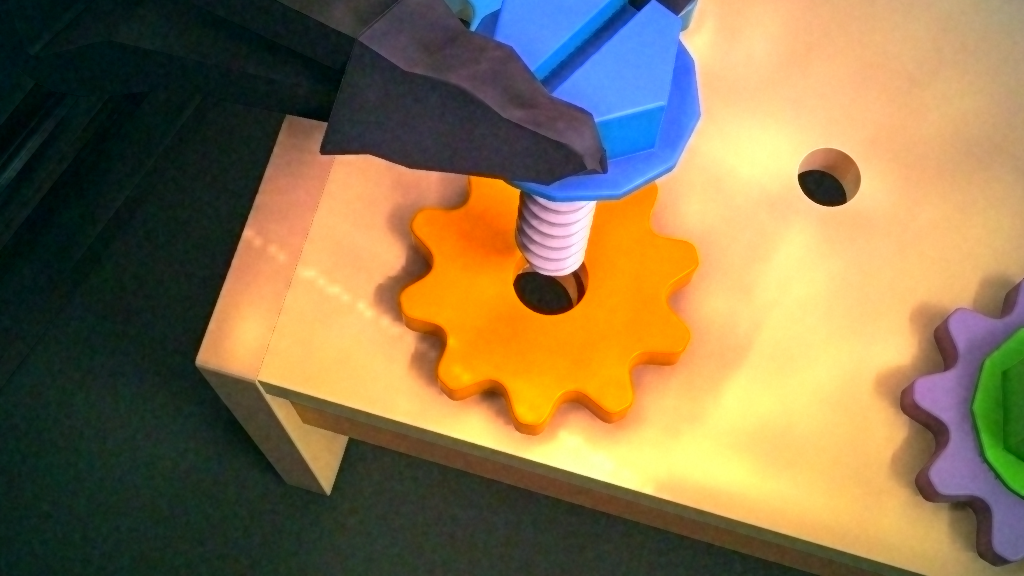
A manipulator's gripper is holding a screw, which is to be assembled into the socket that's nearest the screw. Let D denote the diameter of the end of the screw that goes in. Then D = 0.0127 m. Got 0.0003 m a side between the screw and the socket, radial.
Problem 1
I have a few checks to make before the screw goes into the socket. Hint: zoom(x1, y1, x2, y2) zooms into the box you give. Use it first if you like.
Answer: zoom(450, 140, 660, 350)
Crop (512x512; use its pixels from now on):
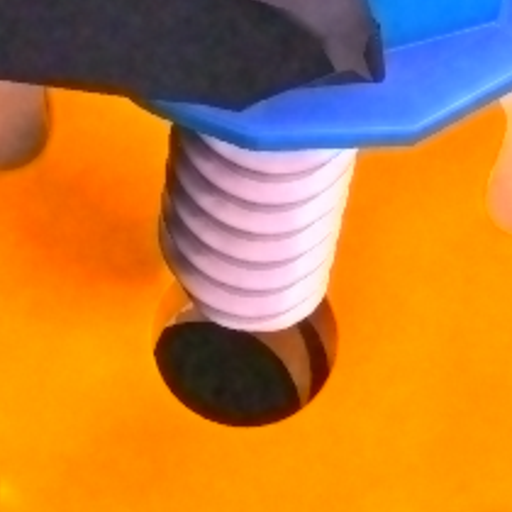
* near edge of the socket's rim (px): (233, 426)
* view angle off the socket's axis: 17°
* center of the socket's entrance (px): (244, 337)
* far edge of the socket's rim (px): (255, 250)
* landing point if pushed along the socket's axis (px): (241, 337)
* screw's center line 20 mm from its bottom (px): (275, 125)
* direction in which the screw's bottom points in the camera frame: [-0.06, 0.43, 0.90]
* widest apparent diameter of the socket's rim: 185 px
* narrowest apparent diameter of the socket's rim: 174 px
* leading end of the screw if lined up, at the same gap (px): (253, 268)
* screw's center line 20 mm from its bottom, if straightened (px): (261, 168)
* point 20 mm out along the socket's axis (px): (255, 250)
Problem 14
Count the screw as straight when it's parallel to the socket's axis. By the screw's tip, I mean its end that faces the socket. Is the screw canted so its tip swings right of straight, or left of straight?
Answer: Left
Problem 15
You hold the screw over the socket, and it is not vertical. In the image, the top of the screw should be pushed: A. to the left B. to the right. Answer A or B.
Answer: A
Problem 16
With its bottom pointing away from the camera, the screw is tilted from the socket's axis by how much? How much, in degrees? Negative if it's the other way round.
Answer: -9
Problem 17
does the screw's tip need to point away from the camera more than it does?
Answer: yes
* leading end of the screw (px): (249, 268)
